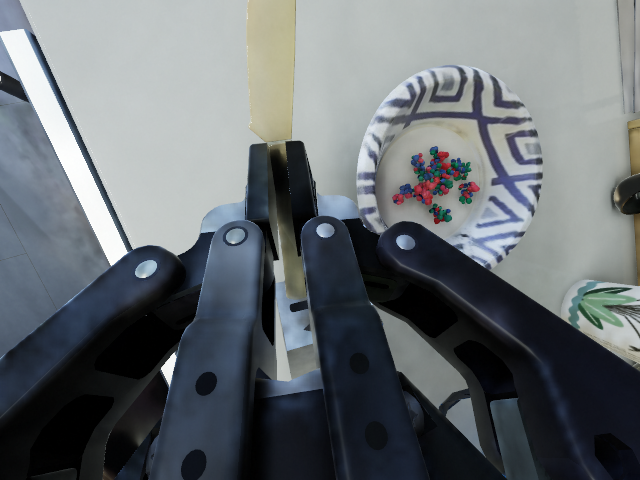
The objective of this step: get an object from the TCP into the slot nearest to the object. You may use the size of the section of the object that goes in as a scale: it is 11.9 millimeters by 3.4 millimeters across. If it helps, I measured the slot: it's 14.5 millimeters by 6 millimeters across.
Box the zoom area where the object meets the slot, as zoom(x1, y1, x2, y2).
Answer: zoom(240, 220, 350, 330)
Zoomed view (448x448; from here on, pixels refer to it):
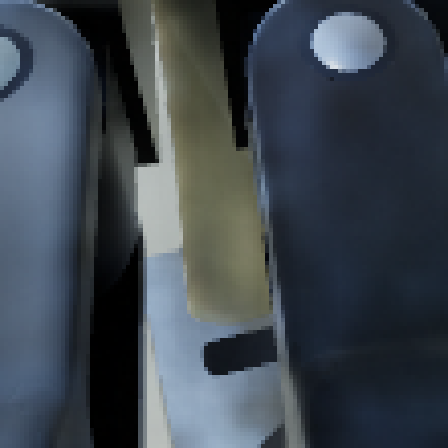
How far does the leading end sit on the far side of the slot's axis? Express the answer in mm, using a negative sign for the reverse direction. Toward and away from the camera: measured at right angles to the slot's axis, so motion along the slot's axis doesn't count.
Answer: -2.8
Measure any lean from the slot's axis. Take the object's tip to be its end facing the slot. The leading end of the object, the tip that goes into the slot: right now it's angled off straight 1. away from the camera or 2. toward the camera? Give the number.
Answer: 2
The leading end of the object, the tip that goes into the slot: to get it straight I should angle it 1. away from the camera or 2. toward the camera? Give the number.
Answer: 1
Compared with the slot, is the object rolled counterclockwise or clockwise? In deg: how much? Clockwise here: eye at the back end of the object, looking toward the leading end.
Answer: Clockwise, 11°
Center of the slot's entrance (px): [251, 349]
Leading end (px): [235, 319]
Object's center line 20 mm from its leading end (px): [224, 206]
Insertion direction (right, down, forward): [-0.02, 0.74, 0.67]
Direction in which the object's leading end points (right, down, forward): [0.02, 0.84, 0.55]
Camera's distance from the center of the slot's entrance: 15.3 cm
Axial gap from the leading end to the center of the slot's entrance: 11.8 mm
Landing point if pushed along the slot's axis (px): [238, 367]
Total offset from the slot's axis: 3.5 mm
